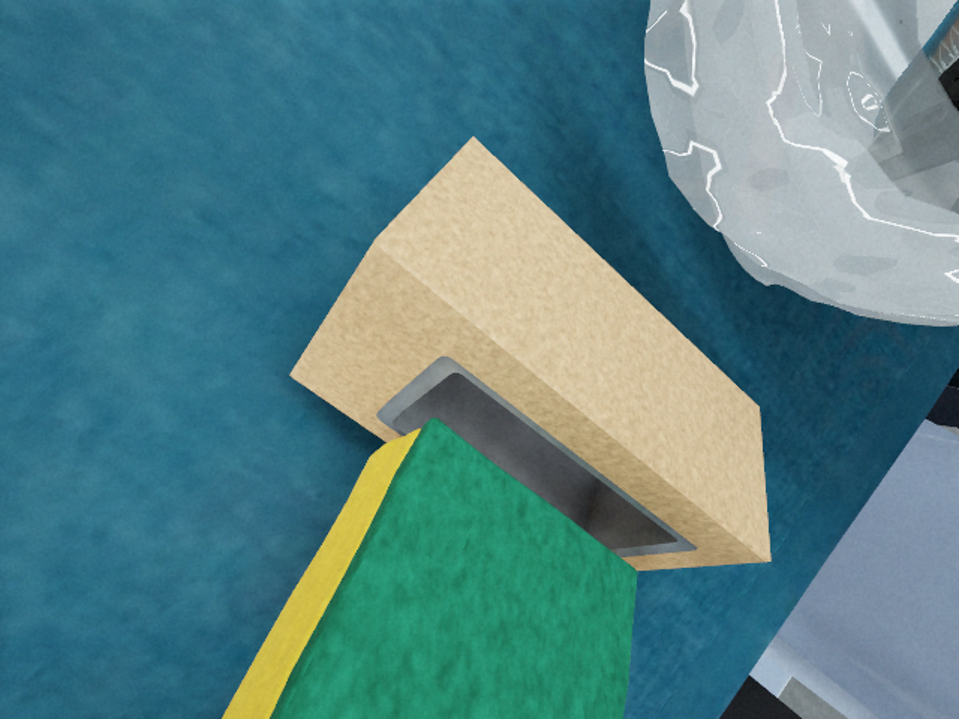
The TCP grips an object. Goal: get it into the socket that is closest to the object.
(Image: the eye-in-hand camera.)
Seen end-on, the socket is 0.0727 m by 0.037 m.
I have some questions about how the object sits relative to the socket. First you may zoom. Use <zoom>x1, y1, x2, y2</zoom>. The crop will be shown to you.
<zoom>330, 189, 860, 719</zoom>
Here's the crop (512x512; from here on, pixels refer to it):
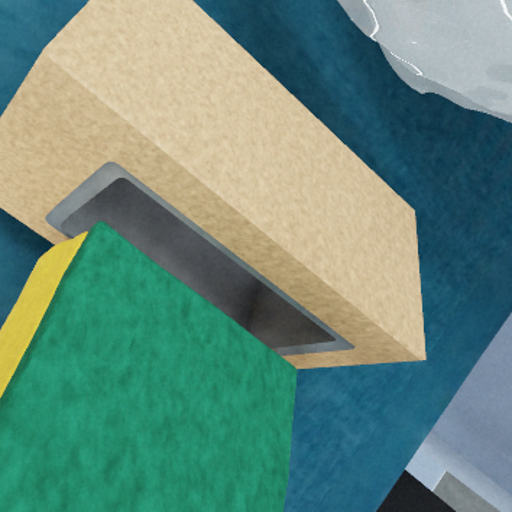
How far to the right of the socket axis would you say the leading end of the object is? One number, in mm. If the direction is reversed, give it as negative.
-3.9
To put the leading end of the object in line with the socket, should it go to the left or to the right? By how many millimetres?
3.9 mm right
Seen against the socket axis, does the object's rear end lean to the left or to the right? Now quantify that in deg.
0.7° right
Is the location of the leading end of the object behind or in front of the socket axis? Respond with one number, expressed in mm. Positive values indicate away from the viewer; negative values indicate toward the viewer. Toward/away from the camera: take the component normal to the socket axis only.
6.2
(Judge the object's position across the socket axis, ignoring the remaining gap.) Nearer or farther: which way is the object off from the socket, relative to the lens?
Farther
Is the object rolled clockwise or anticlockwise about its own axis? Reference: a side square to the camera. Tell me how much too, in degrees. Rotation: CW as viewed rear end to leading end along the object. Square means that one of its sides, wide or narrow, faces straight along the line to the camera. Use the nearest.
33.1° clockwise
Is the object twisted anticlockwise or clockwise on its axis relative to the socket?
clockwise
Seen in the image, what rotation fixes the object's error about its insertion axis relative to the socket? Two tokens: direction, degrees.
anticlockwise 2.9
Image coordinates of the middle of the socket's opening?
(191, 280)
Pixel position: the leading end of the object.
(167, 306)
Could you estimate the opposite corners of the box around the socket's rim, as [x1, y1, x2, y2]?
[56, 174, 338, 352]
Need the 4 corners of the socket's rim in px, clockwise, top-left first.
(56, 224), (123, 174), (338, 340), (238, 352)
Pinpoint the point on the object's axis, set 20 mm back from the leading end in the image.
(143, 379)
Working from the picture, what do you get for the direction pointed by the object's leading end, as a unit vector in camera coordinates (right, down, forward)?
[0.33, -0.69, 0.64]
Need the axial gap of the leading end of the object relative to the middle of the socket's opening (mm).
6.5
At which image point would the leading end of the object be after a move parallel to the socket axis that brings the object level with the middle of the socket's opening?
(174, 285)
